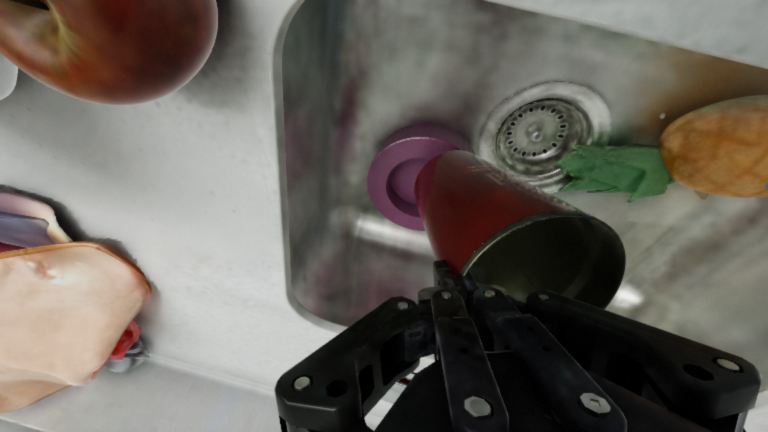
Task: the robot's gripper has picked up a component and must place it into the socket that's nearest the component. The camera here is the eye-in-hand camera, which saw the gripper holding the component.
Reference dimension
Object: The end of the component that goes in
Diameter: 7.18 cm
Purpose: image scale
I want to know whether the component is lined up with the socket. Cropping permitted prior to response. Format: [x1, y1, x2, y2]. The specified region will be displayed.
[280, 80, 610, 410]
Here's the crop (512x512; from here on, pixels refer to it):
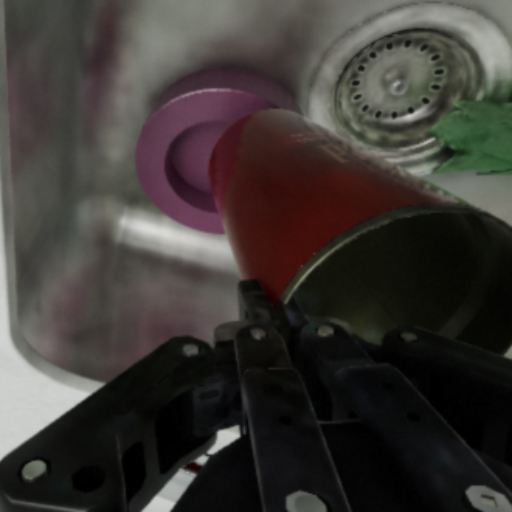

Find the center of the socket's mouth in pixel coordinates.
(219, 170)

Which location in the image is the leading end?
(265, 166)

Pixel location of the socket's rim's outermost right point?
(276, 175)

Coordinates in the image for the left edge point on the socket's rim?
(164, 165)

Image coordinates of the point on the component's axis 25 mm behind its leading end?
(280, 183)

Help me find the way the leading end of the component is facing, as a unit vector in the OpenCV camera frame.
[-0.12, -0.45, 0.88]

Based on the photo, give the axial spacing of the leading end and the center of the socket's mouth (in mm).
21

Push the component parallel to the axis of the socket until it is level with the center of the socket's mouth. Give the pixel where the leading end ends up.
(266, 146)

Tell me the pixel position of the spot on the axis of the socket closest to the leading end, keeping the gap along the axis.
(216, 189)

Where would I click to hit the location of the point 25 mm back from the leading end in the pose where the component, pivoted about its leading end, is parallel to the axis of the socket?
(264, 192)

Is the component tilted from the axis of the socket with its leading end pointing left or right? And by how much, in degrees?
17.5 degrees left

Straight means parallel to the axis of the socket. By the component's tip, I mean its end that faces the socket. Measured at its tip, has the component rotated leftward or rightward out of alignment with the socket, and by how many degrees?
Leftward, 17.5°

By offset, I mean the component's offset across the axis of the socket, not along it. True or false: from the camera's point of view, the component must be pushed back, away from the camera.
True

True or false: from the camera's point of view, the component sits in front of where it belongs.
True

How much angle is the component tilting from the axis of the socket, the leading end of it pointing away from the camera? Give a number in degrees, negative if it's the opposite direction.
13.1

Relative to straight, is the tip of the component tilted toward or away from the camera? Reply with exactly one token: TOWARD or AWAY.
AWAY
